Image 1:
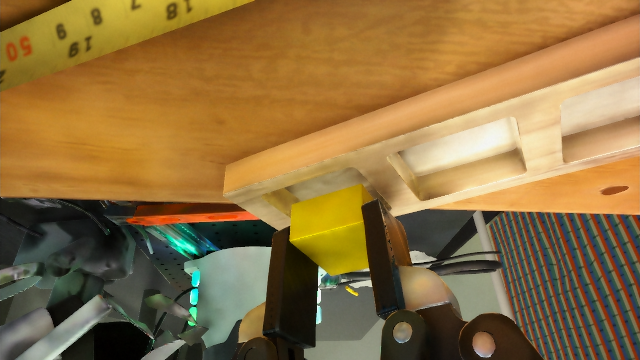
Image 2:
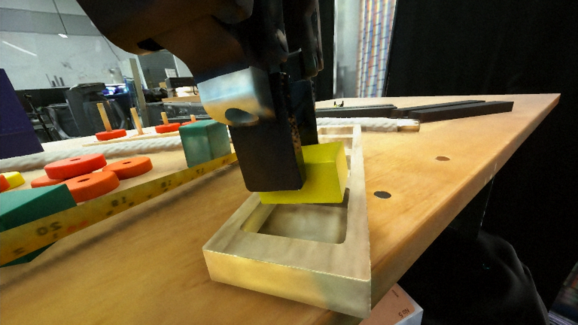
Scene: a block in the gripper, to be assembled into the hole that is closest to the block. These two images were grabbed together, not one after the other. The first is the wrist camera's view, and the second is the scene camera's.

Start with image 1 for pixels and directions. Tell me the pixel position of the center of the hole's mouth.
(328, 202)

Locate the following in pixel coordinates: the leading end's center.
(344, 215)

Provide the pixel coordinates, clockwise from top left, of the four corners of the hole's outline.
(257, 195), (353, 165), (393, 208), (309, 229)

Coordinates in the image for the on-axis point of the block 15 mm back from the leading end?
(346, 250)

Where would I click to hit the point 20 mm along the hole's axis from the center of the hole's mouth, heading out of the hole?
(330, 251)

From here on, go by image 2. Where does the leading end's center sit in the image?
(308, 187)

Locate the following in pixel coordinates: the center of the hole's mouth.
(301, 206)

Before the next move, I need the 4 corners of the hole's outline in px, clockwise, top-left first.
(275, 183), (350, 187), (345, 246), (237, 230)

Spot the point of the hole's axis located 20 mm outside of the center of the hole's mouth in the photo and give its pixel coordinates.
(297, 162)

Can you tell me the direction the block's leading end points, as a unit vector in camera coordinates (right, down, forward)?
[0.20, 0.94, 0.27]

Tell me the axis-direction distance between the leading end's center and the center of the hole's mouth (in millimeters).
6.1 mm

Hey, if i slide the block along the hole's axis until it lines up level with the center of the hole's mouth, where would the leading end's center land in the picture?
(308, 200)

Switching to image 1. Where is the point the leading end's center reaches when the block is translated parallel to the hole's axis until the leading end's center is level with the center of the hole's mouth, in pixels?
(343, 201)

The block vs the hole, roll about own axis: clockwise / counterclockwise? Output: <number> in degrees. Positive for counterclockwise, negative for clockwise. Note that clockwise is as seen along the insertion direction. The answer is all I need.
-1.1

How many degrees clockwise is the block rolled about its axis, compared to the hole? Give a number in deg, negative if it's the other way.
+1.1

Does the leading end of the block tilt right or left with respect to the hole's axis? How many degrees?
Right, 1.6°

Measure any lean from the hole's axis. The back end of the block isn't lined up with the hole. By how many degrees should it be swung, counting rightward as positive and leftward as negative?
+1.6°

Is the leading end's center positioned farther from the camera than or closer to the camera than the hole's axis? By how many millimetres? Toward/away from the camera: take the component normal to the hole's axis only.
Closer, 0.4 mm

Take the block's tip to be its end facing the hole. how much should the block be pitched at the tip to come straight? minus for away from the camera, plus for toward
+7.6°

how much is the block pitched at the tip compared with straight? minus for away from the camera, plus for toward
-7.6°

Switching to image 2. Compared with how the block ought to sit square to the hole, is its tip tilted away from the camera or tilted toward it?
Toward it

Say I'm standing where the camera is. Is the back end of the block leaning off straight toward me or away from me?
Away
